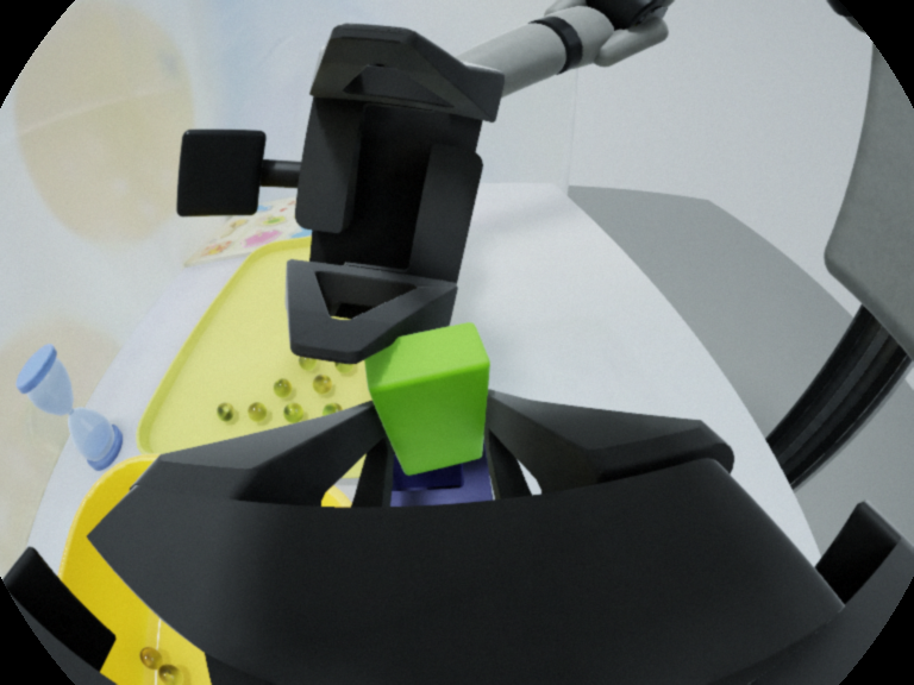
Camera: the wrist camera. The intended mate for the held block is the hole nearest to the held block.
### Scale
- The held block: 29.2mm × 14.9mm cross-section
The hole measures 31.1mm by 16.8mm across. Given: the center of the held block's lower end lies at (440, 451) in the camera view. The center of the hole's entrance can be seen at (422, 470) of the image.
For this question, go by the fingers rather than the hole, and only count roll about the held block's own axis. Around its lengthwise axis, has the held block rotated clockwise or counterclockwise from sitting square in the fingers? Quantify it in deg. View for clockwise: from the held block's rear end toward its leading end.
Counterclockwise, 10 degrees

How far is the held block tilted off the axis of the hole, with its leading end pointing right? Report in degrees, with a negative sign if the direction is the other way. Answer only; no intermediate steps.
+2

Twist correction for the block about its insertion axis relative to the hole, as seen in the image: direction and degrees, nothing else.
clockwise 10°

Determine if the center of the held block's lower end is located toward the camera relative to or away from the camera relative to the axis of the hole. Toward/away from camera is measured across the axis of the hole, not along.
Away

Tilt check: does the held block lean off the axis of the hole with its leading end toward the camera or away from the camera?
Away

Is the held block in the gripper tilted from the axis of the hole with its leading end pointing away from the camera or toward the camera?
Away

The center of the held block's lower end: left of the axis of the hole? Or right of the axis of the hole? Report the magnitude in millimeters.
Right, 8 mm

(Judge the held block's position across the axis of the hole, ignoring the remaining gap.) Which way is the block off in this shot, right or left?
It's off to the right.
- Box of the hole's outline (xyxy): [382, 450, 464, 491]
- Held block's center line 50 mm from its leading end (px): (427, 372)
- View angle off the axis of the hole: 28 degrees
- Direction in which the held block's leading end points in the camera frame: [0.02, 0.65, 0.76]
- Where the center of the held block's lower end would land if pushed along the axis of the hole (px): (441, 463)
